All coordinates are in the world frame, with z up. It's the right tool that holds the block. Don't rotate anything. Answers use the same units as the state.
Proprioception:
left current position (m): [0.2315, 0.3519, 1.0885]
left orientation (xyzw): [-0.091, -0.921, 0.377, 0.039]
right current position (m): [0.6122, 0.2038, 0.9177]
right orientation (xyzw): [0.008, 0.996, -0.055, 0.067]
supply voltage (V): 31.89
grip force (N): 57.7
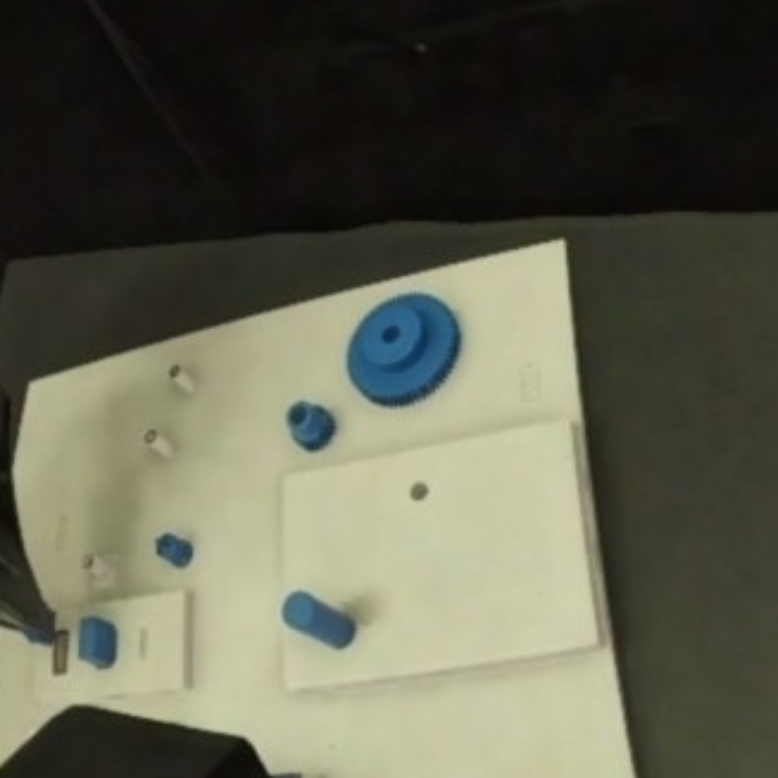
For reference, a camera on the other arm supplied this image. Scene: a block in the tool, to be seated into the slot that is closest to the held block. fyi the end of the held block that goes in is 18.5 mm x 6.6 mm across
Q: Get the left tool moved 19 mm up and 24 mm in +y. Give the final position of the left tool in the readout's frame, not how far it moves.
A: [0.2315, 0.3759, 1.1075]

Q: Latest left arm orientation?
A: [-0.091, -0.921, 0.377, 0.039]
